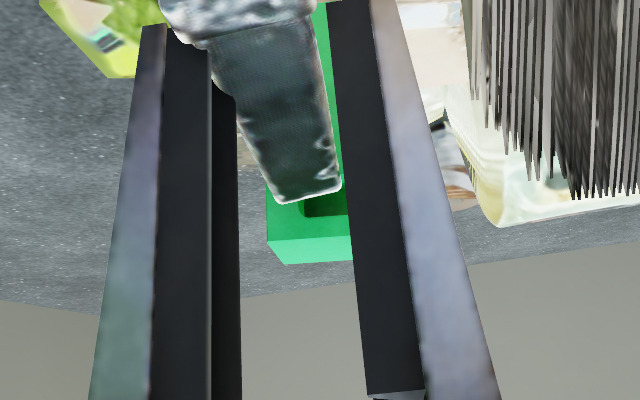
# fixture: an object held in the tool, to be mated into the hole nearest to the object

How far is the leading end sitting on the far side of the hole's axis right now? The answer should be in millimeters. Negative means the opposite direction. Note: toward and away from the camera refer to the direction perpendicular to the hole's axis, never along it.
4.0
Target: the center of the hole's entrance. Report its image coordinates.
x=340, y=194
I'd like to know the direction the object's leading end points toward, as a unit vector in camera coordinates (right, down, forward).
[0.10, 0.32, 0.94]
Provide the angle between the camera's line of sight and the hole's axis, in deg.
18 degrees
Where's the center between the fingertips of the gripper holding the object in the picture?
x=277, y=53
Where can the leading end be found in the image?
x=308, y=188
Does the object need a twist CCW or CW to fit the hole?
It needs a 10° twist CW.
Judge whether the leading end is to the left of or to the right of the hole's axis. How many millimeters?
left, 9.1 mm
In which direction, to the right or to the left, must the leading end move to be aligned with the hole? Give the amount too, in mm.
right, 9.1 mm
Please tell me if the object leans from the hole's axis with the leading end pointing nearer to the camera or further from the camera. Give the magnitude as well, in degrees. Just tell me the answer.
nearer, 1 degree
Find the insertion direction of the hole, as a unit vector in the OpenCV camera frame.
[0.10, 0.30, 0.95]
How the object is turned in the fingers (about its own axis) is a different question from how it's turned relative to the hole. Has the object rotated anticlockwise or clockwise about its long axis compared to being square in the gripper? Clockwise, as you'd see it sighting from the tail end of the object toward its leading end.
anticlockwise
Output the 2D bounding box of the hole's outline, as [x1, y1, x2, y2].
[297, 172, 383, 217]
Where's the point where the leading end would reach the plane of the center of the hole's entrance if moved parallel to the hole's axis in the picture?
x=309, y=191
